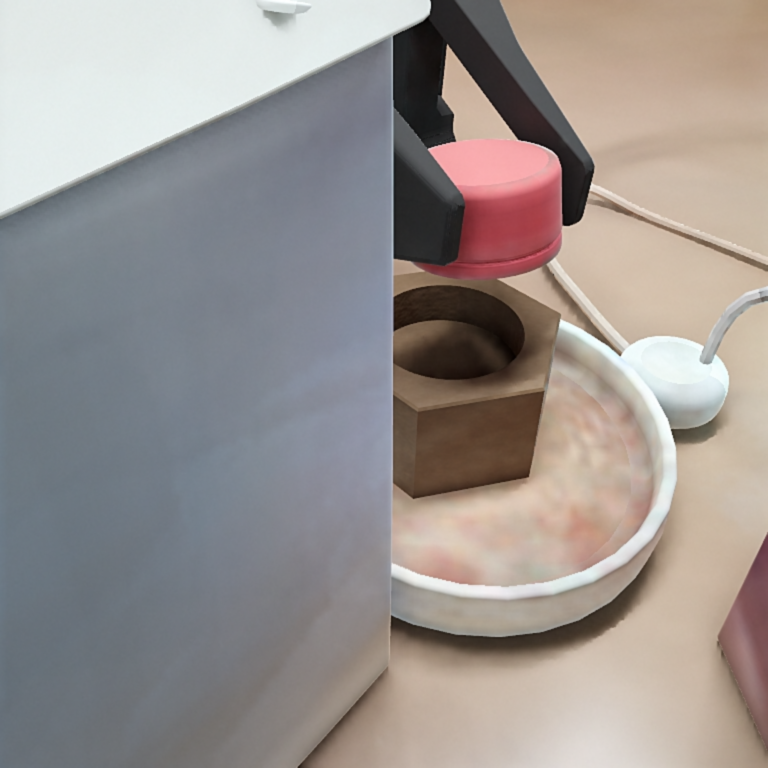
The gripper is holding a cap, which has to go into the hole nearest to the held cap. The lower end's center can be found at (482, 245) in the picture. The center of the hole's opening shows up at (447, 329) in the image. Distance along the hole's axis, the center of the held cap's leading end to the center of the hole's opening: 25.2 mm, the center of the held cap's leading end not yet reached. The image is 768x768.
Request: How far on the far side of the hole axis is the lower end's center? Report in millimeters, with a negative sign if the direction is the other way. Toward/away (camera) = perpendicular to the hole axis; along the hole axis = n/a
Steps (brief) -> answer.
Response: Lower end at (482, 245), hole at (447, 329)
Gap along the axis ≈ 25.2 mm
Pushed straight in, it lands at (472, 340)
Its miss has a component of 9.2 px nearer to the camera
Scale that way ≈ 2.71 px/mm
Offset = 9.2 / 2.71 = 3.4 mm
Final answer: -3.4
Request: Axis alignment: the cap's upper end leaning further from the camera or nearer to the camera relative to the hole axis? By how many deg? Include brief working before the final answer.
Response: Lower end at (482, 245)
10 mm back along its center line: (481, 199)
If it were straight, that would be at (486, 202)
The difference has a component of 3.3 px further from the camera
At about 2.51 px/mm, that's 3.3 / 2.51 = 1.3 mm
Its upper end leans asin(1.3 / 10) = 7° that way, so its lower end points nearer to the camera
Final answer: Further, 7°
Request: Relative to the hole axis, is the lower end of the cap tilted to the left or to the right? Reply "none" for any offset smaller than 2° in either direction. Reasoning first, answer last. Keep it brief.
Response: Lower end at (482, 245)
10 mm back along its center line: (481, 199)
If it were straight, that would be at (486, 202)
The difference has a component of 5.7 px to the left
At about 5.02 px/mm, that's 5.7 / 5.02 = 1.1 mm
Its upper end leans asin(1.1 / 10) = 6° that way, so its lower end points to the right
Final answer: Right
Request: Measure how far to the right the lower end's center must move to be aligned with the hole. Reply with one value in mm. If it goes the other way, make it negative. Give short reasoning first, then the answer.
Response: Lower end at (482, 245), hole at (447, 329)
Gap along the axis ≈ 25.2 mm
Pushed straight in, it lands at (472, 340)
Its miss has a component of 25.7 px to the right
Scale that way ≈ 4.4 px/mm
Offset = 25.7 / 4.4 = 5.8 mm
Final answer: -5.8
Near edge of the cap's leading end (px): (479, 281)
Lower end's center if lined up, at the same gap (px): (455, 234)
